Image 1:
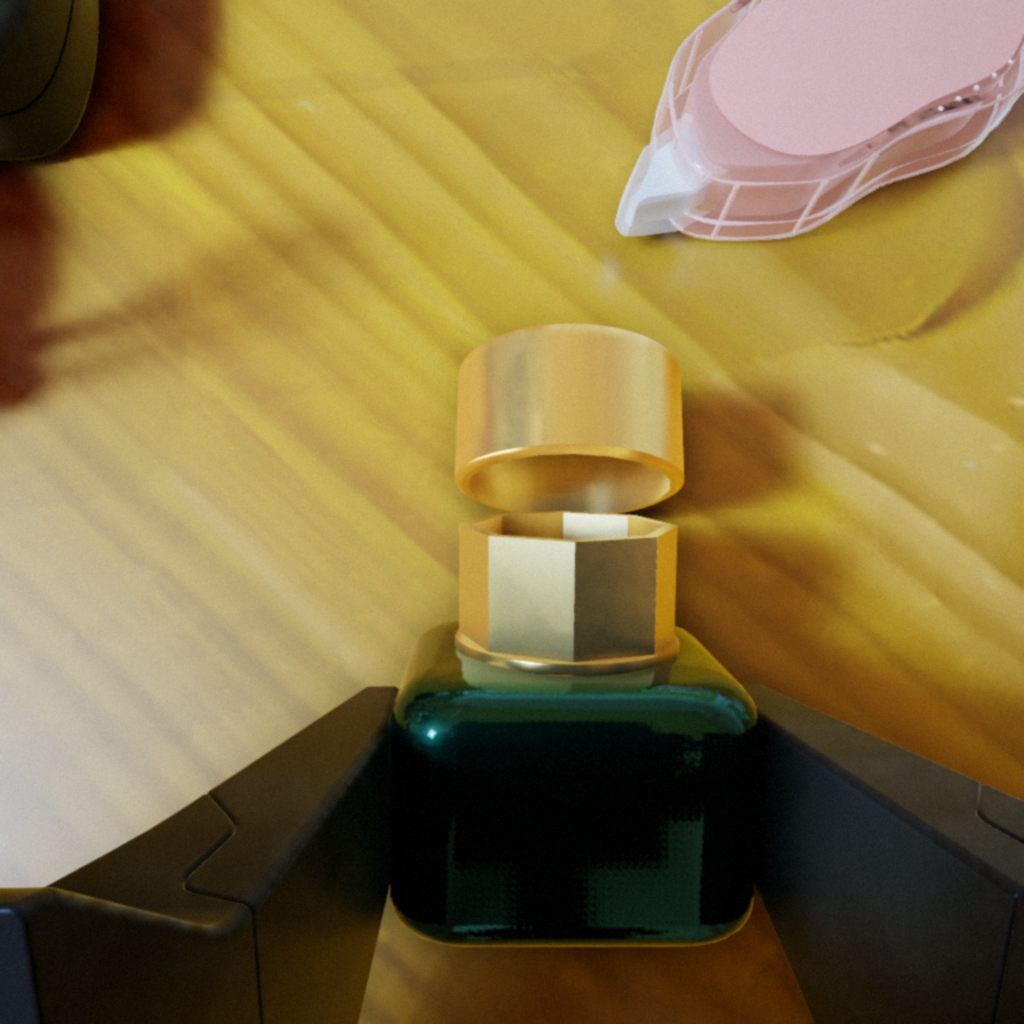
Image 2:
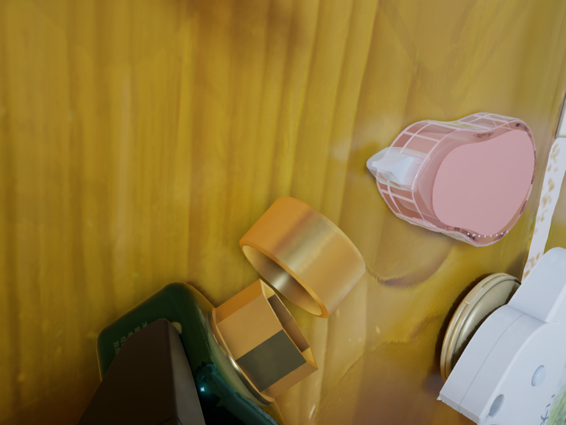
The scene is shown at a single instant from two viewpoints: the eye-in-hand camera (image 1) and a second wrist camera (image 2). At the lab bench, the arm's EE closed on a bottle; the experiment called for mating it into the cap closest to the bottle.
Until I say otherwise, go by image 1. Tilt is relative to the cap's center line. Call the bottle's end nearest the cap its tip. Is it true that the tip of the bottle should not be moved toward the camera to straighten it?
Yes
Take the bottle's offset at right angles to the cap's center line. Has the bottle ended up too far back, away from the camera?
No
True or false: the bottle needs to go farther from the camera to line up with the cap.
True
